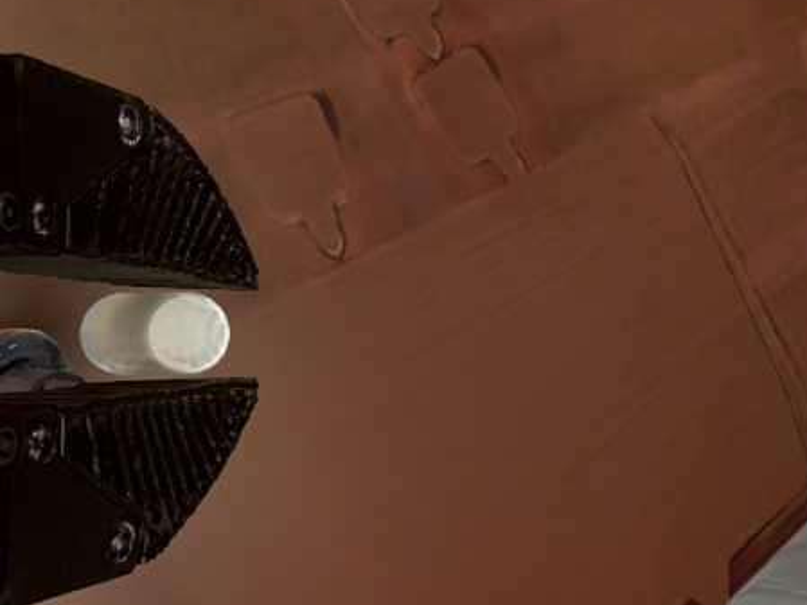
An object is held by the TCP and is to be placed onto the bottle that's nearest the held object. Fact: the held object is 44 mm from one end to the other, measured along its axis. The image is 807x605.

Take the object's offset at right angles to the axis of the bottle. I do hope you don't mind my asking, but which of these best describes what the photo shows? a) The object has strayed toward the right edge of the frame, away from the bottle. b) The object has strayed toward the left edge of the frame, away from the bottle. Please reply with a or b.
a

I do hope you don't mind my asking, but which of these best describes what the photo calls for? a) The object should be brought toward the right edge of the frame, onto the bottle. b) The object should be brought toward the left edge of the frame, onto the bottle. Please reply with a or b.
b

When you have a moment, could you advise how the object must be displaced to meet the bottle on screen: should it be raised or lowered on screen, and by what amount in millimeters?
Lowered, 15 mm

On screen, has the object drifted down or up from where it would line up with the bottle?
Up

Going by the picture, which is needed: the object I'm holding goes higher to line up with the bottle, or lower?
lower
